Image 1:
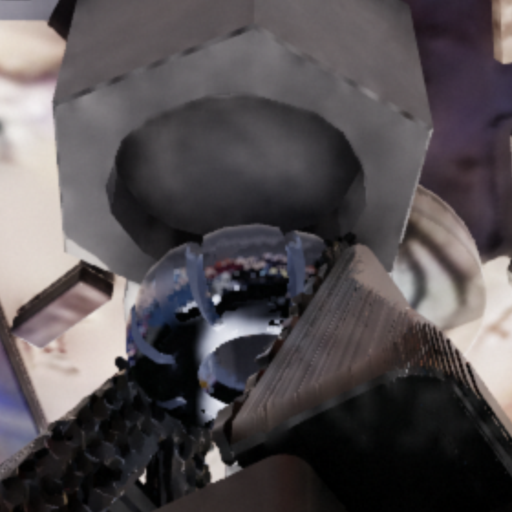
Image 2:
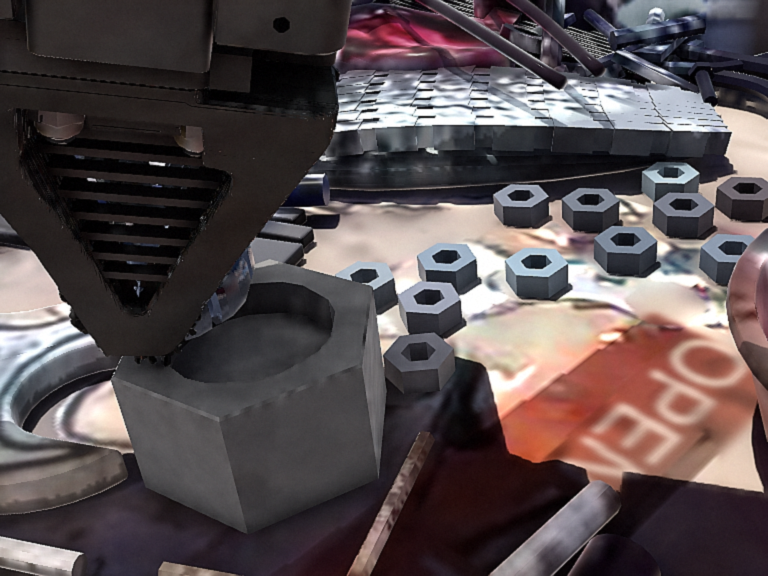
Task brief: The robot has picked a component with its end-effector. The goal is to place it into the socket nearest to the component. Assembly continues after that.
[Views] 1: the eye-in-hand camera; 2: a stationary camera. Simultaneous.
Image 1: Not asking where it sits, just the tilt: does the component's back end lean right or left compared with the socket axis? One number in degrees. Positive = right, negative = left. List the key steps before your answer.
Leading end at (247, 298)
10 mm back along its center line: (252, 344)
If it were straight, that would be at (246, 346)
The difference has a component of 6.4 px right
At about 6.27 px/mm, that's 6.4 / 6.27 = 1.0 mm
Its back end leans asin(1.0 / 10) = 6° that way, so its leading end points left
Answer: 6
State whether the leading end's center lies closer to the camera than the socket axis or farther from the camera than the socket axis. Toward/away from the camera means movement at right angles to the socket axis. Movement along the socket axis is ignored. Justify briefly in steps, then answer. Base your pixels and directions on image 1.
Image 1: leading end at (247, 298), socket at (237, 196)
Image 2: leading end at (175, 298), socket at (247, 328)
Let g be the gap along the axis, d the offset away from image 1's camera, and s the offset to the right in image 1
s ≈ 1.9 mm
In image 1 it looks 17.0 mm out along the axis: 0.7 g + 0.71 d - 0.01 s = 17.0
In image 2 it looks -14.9 mm across the axis (right is positive): -0.72 d - 0.69 s = -14.9
Solving: g = 5.2 mm, d = 18.9 mm
Answer: farther
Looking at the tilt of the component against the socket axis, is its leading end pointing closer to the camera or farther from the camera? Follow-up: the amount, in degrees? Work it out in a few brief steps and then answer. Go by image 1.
Leading end at (247, 298)
10 mm back along its center line: (252, 344)
If it were straight, that would be at (246, 346)
The difference has a component of 2.0 px closer to the camera
At about 3.79 px/mm, that's 2.0 / 3.79 = 0.5 mm
Its back end leans asin(0.5 / 10) = 3° that way, so its leading end points farther from the camera
Answer: 3 degrees farther
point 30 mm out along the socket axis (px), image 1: (233, 352)
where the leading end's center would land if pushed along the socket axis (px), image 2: (180, 316)
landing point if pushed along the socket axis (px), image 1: (247, 275)
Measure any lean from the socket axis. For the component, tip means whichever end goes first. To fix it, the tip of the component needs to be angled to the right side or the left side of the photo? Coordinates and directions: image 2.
It needs to be angled to the left side.
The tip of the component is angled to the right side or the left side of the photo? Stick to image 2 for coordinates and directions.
It is angled to the right side.
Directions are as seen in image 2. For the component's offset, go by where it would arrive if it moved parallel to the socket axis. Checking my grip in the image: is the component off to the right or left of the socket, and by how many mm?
Left, 14.5 mm
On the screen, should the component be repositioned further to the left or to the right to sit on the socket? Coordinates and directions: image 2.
It should be repositioned further to the right.
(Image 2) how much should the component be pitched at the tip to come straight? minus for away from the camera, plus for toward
+6°
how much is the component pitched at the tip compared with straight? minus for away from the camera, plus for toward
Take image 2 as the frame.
-6°
